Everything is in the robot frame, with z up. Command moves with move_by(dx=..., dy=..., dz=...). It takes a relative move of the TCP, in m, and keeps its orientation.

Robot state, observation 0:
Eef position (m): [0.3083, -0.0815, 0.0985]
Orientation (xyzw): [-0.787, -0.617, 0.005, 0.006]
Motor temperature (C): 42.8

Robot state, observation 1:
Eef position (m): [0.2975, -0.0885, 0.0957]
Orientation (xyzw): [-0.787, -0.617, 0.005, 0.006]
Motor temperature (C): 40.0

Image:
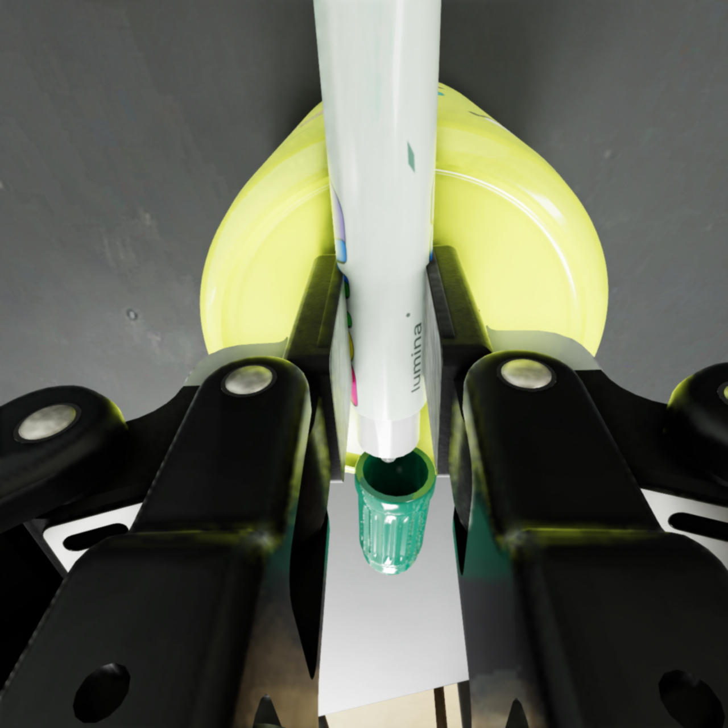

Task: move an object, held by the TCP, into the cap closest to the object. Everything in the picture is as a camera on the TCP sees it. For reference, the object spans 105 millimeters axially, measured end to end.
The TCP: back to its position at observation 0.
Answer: move_by(dx=0.0108, dy=0.0070, dz=0.0028)
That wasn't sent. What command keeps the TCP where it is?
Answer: move_by(dx=0.0000, dy=0.0000, dz=0.0000)
